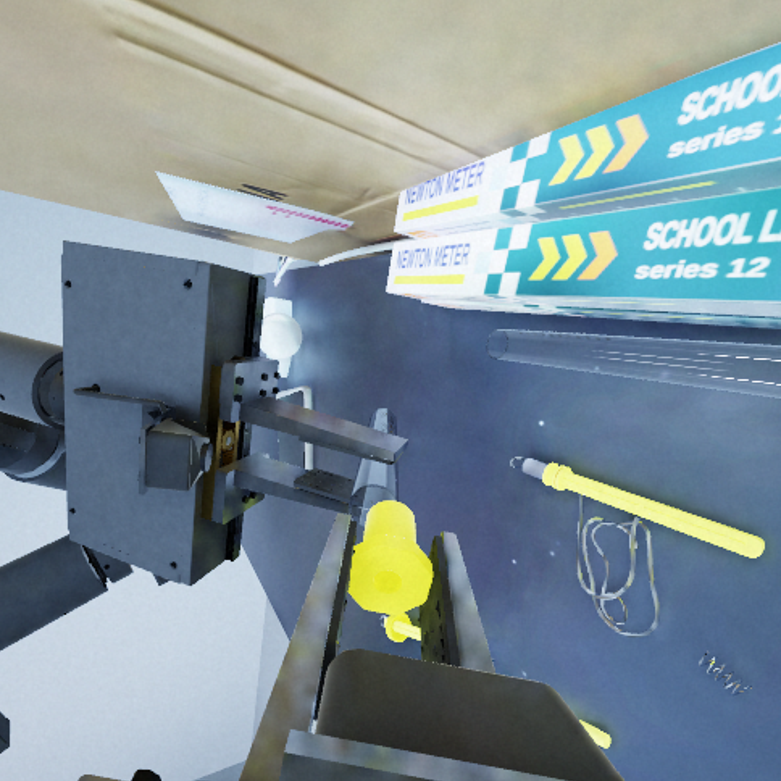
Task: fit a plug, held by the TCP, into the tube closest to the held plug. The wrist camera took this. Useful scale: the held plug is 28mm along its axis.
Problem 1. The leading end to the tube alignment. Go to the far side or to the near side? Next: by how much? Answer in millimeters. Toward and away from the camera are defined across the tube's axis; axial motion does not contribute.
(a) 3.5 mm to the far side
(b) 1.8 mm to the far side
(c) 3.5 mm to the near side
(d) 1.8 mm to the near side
a
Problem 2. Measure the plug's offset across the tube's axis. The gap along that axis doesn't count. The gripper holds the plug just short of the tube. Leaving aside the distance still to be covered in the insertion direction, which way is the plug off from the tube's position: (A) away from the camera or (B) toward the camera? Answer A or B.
B
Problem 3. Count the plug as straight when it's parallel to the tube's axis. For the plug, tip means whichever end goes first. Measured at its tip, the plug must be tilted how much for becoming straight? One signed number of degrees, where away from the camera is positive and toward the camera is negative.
+9°
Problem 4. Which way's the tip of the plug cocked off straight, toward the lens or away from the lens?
Toward
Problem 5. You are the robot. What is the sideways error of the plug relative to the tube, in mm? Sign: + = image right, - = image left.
+6.2 mm
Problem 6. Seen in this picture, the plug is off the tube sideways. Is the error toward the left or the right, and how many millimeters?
Toward the right, 6.2 mm
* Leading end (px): [390, 520]
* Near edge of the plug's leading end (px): [391, 500]
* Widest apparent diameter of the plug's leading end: 48 px
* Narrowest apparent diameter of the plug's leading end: 40 px
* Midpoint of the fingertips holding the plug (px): [388, 559]
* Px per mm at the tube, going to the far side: 2.5
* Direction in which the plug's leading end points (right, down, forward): [0.08, -0.40, 0.91]
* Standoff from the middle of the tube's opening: 15.9 mm
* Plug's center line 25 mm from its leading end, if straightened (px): [389, 561]
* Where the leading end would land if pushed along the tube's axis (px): [390, 500]
